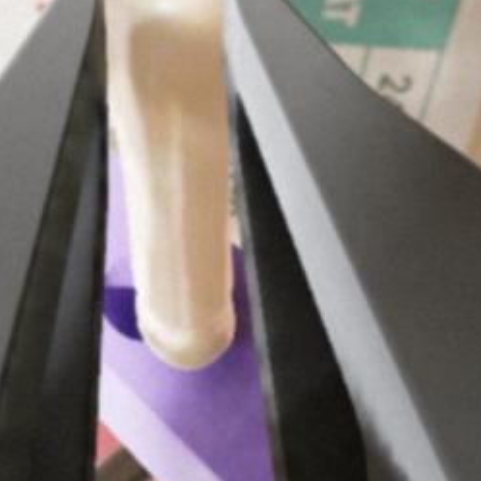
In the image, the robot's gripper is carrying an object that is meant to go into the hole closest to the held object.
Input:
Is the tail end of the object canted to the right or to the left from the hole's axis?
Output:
Right
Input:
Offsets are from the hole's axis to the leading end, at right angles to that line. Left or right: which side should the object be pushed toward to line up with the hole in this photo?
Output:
left
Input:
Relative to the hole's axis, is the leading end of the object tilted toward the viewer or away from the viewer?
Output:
Away
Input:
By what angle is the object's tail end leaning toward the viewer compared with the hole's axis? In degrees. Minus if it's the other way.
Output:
2
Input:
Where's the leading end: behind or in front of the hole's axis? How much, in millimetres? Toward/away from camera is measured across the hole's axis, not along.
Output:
8.1 mm in front
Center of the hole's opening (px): [144, 293]
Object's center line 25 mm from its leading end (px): [178, 215]
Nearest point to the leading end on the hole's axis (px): [142, 287]
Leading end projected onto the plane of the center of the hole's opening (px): [187, 328]
